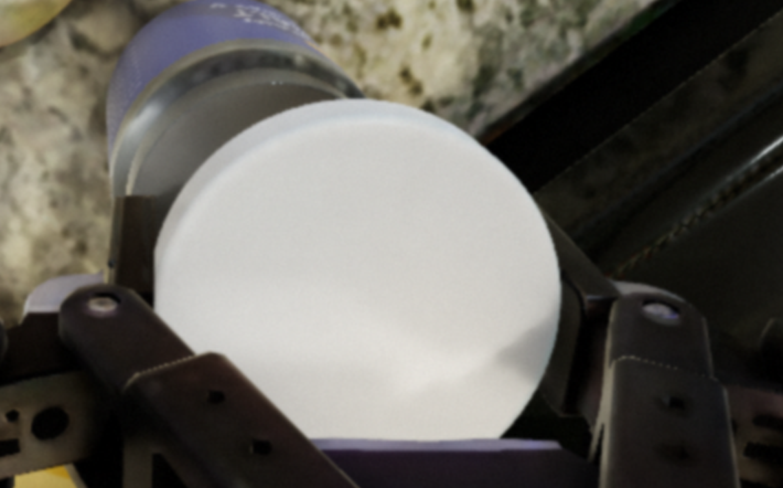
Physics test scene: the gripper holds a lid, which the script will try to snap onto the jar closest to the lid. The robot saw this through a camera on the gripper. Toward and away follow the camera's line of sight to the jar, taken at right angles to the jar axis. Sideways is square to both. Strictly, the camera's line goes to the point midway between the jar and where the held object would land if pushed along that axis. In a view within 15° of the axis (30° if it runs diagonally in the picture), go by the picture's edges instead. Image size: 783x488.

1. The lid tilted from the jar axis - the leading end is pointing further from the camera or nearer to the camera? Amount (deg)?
7° further
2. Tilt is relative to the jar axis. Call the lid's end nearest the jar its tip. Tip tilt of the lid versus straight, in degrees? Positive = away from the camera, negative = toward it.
+7°
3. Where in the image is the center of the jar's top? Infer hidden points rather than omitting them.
x=269, y=219
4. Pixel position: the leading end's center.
x=344, y=292
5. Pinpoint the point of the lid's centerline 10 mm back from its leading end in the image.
x=358, y=318
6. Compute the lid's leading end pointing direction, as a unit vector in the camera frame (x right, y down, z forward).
[-0.06, -0.26, 0.96]
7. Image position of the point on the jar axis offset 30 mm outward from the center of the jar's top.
x=303, y=289
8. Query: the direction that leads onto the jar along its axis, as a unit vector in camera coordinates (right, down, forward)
[-0.13, -0.35, 0.93]
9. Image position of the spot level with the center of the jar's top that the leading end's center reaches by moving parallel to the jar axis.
x=294, y=205
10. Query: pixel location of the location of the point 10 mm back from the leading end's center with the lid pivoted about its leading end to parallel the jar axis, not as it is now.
x=362, y=323
